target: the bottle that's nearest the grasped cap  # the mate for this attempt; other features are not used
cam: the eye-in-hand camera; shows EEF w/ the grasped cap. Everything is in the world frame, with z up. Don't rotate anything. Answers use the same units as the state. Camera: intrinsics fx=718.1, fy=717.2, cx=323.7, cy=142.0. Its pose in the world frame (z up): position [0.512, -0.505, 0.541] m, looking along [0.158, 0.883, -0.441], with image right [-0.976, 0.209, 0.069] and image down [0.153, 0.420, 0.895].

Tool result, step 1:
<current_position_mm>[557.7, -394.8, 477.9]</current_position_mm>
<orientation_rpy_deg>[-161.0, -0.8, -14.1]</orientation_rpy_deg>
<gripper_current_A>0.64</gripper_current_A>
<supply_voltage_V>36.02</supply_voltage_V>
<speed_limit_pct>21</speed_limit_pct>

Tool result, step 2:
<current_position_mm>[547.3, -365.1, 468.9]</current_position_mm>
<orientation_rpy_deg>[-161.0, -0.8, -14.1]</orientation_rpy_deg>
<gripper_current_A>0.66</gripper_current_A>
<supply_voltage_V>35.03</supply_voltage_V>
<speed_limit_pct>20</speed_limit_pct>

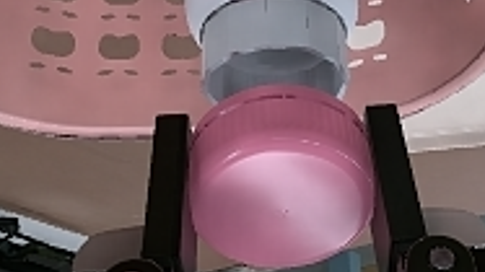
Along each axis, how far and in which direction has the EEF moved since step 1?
[-10.4, 29.7, -9.0]
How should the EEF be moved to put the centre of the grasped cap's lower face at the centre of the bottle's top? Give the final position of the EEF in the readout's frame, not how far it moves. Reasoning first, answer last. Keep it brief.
Now at [547.3, -365.1, 468.9]
Move by [0.3, 0.1, -18.2]
x: 547.3 + 0.3 = 547.6
y: -365.1 + 0.1 = -365.0
z: 468.9 - 18.2 = 450.7
Answer: [547.6, -365.0, 450.7]
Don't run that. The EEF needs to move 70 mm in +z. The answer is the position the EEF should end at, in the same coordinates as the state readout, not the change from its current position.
[547.3, -365.1, 538.9]
